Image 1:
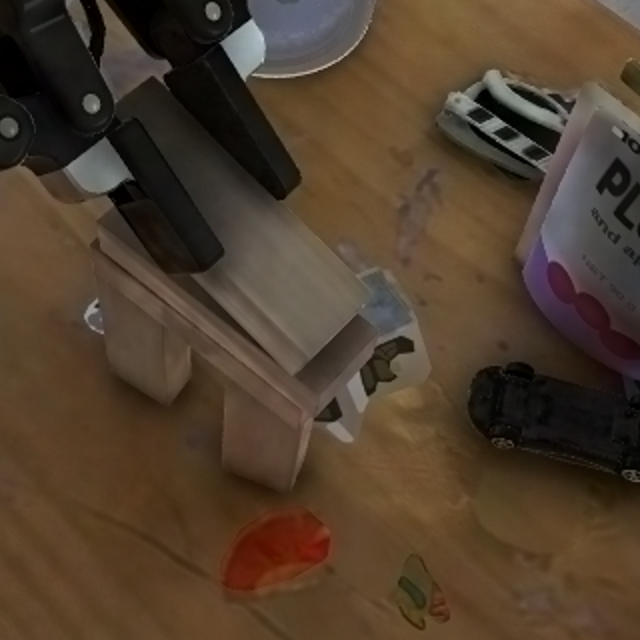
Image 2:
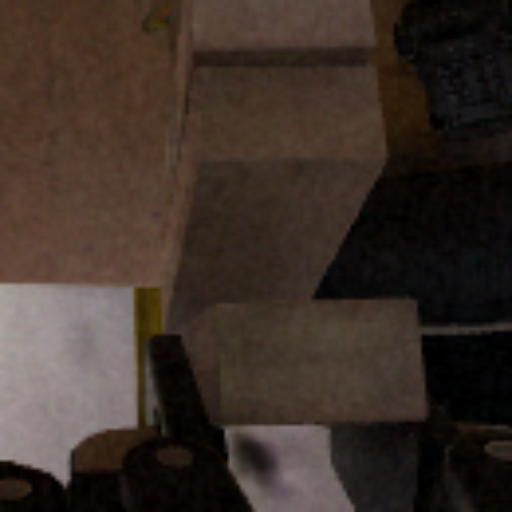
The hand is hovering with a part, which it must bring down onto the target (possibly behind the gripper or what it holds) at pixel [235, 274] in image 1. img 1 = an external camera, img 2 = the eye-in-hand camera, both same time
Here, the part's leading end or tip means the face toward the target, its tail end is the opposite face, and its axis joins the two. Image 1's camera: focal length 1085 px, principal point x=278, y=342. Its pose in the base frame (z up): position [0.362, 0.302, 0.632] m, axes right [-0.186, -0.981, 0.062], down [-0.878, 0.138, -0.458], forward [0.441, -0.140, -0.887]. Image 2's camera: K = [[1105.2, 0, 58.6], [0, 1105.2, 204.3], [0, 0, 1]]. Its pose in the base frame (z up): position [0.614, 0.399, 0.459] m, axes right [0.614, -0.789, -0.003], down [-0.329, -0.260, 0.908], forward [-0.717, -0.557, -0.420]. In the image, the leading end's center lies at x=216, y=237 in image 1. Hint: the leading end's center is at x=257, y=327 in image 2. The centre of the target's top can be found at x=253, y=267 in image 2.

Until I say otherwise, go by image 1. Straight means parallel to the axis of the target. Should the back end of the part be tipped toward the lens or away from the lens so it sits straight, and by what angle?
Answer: Away from the lens, 7°
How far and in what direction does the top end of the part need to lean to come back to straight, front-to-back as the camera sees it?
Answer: 7° away from the camera
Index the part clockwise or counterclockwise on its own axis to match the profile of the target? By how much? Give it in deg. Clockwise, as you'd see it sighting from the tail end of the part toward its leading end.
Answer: counterclockwise, 1 degree
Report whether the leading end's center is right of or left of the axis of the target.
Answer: left
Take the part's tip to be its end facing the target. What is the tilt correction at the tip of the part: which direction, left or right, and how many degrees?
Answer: Right, 11°
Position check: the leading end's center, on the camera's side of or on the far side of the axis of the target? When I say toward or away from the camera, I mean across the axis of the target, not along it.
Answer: far side
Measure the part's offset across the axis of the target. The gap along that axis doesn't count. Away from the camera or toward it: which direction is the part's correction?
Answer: Toward the camera.
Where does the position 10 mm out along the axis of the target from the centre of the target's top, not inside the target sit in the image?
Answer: x=236, y=253
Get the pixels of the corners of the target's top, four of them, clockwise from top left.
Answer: x=93, y=219, x=160, y=161, x=383, y=330, x=319, y=399
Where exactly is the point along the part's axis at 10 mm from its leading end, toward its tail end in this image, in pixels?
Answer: x=224, y=220
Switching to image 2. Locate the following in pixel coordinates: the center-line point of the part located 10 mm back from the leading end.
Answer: x=261, y=393
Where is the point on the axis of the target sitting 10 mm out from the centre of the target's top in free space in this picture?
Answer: x=258, y=326
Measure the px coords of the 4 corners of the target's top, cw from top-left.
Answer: x=197, y=160, x=393, y=159, x=291, y=339, x=159, y=340
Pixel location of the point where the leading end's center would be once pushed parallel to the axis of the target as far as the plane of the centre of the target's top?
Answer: x=251, y=253
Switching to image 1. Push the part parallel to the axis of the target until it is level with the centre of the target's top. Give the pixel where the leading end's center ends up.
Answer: x=215, y=263
